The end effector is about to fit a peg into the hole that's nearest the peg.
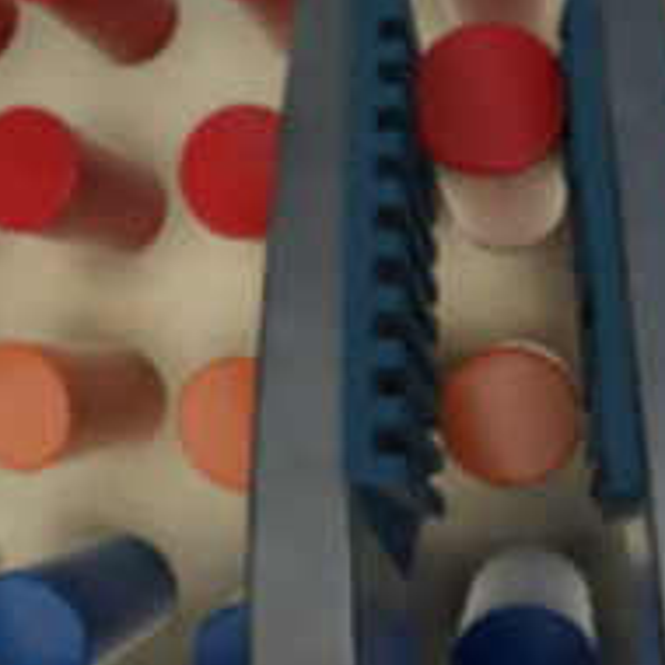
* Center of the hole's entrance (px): (507, 197)
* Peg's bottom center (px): (507, 193)
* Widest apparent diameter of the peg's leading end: 116 px
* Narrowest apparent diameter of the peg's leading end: 111 px
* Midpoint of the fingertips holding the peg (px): (487, 52)
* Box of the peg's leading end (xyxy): [450, 138, 565, 250]
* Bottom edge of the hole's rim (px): (506, 251)
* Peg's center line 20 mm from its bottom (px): (499, 153)
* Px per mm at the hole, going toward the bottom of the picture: 7.7
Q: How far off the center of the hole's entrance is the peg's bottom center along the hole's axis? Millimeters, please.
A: Hard to tell from nearly end-on: roughly 0 to 11 mm. A side view would help.
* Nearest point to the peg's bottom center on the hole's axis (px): (505, 193)
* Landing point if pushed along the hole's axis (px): (508, 197)
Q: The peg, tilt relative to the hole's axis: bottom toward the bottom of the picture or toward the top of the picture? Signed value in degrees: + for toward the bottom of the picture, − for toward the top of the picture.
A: 5
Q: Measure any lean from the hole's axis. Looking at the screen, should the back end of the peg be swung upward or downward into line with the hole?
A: downward
